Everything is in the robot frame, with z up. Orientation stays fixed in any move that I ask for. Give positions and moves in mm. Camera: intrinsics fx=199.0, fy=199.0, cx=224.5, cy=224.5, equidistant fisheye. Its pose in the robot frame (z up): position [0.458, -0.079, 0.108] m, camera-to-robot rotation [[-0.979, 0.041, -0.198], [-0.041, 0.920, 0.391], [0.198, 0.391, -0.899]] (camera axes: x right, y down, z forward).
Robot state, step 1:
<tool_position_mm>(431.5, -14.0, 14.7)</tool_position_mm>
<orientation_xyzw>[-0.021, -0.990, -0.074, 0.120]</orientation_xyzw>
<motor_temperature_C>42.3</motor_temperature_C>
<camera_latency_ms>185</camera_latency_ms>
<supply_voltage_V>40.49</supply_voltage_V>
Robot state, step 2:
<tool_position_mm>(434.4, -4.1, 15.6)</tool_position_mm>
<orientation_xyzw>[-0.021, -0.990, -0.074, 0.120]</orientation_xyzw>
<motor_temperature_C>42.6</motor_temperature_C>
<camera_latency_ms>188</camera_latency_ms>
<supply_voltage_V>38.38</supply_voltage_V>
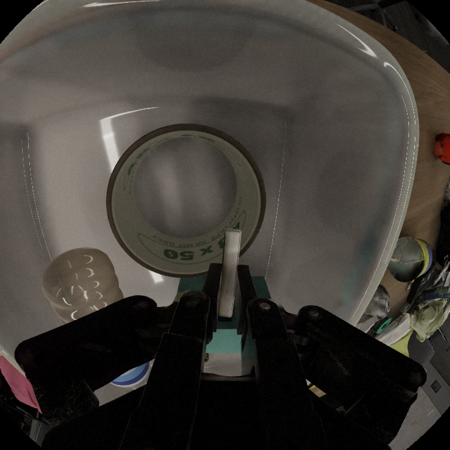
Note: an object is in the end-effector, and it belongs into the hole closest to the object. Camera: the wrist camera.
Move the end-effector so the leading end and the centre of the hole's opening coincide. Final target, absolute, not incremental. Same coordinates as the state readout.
(433.8, 1.4, 14.1)

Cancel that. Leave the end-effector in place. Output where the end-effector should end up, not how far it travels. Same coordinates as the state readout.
(434.4, -4.1, 15.6)
